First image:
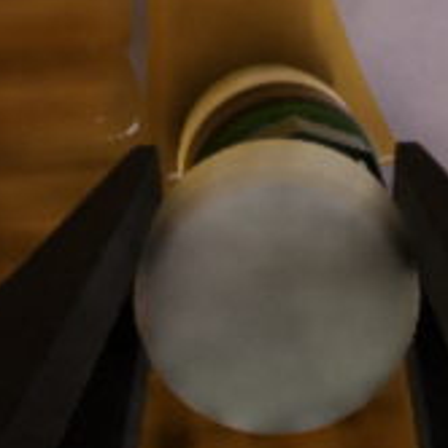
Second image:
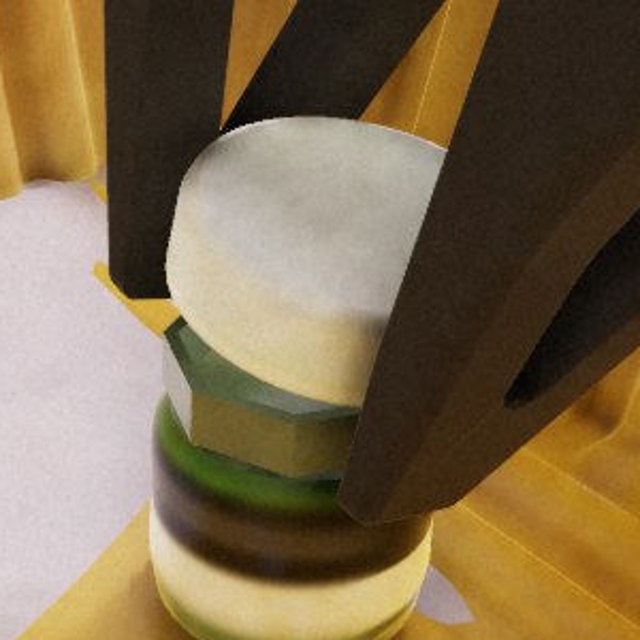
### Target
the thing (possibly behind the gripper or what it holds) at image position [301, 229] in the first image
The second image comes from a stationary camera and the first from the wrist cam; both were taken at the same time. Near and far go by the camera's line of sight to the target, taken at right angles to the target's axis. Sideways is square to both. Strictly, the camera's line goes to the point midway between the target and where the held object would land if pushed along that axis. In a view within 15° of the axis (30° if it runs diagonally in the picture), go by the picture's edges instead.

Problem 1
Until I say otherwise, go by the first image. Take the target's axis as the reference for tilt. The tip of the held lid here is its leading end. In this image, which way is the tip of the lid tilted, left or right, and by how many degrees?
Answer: Right, 11.3 degrees

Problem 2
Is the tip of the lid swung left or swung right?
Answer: It's swung right.

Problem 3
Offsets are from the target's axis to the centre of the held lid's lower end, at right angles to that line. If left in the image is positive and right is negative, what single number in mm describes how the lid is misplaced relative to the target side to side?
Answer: +4.4 mm
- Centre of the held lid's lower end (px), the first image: [278, 264]
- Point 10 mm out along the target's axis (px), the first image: [319, 267]
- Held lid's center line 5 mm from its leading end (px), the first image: [277, 288]
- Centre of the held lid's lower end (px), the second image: [340, 289]
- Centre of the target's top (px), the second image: [302, 340]
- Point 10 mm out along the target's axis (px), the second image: [306, 250]
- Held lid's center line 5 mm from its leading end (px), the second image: [353, 246]
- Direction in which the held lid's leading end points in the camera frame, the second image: [-0.16, 0.76, 0.64]
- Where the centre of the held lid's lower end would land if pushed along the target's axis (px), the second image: [335, 360]
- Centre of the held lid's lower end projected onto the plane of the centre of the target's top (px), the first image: [267, 234]

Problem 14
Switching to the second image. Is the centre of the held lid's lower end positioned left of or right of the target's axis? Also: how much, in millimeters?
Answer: 3.4 mm right

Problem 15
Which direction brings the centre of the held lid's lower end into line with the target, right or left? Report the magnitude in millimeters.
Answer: 3.4 mm left
